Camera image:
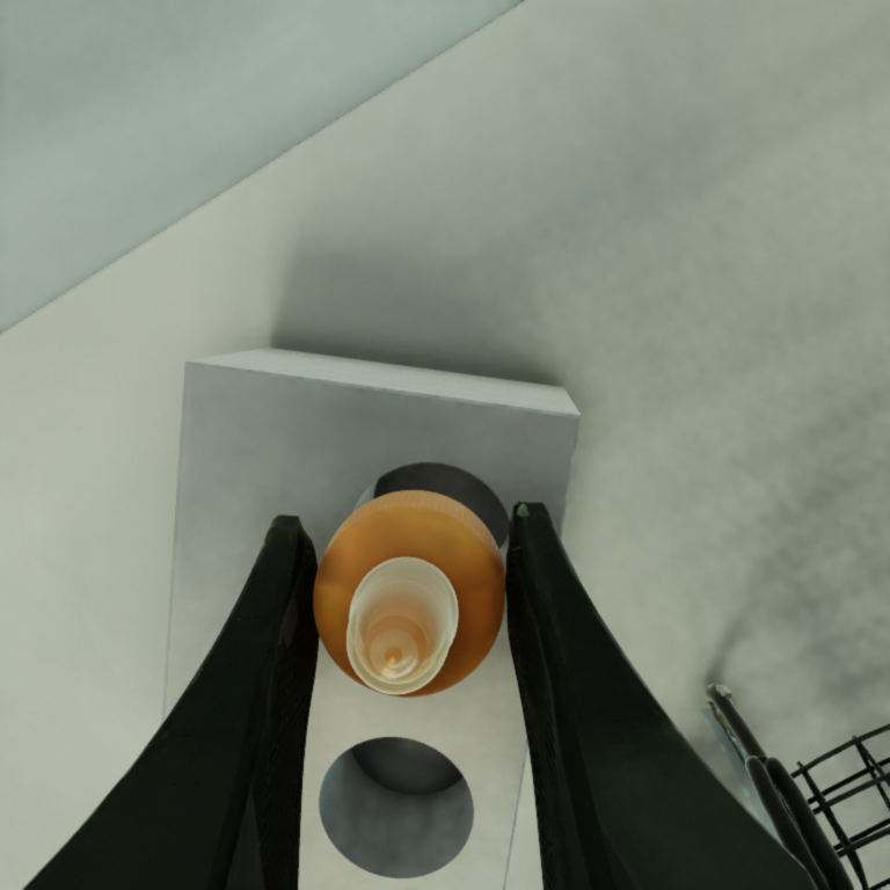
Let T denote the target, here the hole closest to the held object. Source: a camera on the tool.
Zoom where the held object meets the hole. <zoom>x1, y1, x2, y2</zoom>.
<zoom>170, 330, 680, 840</zoom>
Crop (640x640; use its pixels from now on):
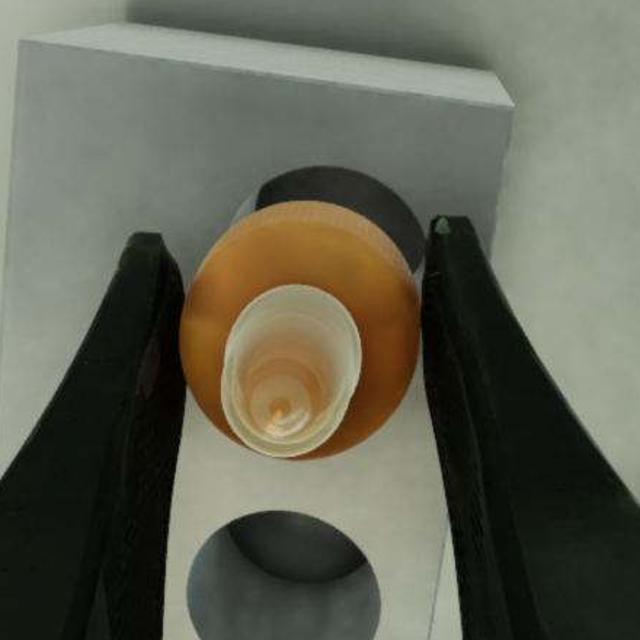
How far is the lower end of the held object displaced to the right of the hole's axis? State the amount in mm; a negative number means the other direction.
-0.5
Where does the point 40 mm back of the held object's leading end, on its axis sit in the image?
(282, 369)
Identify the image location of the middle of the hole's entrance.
(325, 268)
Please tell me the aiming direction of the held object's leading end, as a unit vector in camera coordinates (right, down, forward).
[0.02, 0.04, 1.00]
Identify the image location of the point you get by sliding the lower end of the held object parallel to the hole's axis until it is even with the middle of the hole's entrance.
(318, 278)
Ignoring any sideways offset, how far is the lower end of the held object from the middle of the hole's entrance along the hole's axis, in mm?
17.0 mm
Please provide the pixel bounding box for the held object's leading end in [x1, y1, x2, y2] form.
[191, 200, 419, 430]
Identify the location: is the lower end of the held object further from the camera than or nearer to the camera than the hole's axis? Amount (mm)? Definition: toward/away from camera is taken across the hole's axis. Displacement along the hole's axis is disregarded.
further, 1.9 mm
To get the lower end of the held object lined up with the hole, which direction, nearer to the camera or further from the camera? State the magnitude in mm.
nearer, 1.9 mm
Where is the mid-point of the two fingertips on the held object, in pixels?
(300, 264)
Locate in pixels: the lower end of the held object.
(305, 315)
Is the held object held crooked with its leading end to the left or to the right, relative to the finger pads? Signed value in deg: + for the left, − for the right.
-2
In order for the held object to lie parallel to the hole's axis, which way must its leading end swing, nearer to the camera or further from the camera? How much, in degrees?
nearer, 13 deg
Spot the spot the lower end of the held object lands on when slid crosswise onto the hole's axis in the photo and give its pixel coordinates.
(312, 304)
